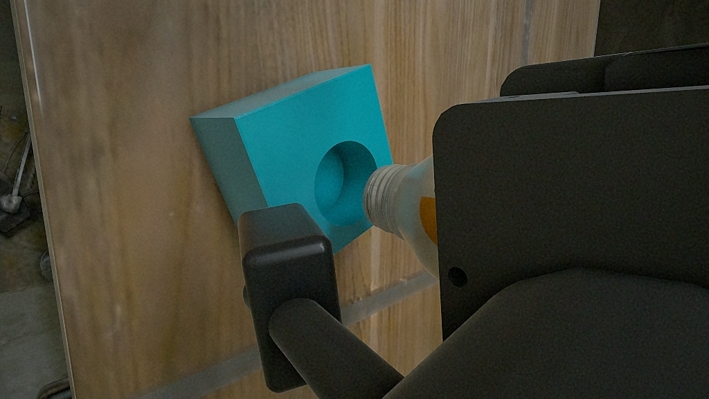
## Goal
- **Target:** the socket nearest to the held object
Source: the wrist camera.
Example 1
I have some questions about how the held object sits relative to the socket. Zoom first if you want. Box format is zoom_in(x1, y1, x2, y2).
zoom_in(260, 80, 480, 300)
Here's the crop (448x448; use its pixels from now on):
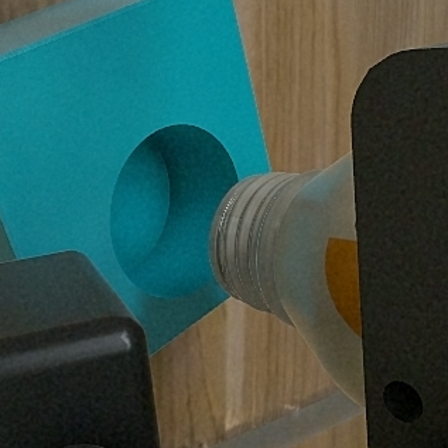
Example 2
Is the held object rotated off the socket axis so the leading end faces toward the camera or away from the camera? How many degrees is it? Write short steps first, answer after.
If it were straight, the held object would be seen about 49° from end-on
It's seen about 46° from end-on
Its rear end leans 49 - 46 = 3° toward the camera, so its leading end points away from the camera
Answer: Away, 3 degrees
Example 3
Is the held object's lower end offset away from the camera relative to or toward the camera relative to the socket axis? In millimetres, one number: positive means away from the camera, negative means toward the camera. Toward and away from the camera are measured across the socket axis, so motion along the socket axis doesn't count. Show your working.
Leading end at [255, 238], socket at [180, 212]
Gap along the axis ≈ 33.5 mm
Pushed straight in, it lands at [169, 221]
Its miss has a component of 8.9 px toward the camera
Scale that way ≈ 2.55 px/mm
Offset = 8.9 / 2.55 = 3.5 mm
Answer: -3.5
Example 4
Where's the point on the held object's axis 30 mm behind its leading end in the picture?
[348, 255]
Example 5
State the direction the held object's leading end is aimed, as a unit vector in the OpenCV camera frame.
[-0.65, -0.14, 0.74]
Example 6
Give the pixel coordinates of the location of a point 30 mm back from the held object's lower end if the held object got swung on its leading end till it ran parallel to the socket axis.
[351, 256]
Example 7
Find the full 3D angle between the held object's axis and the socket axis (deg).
2 degrees
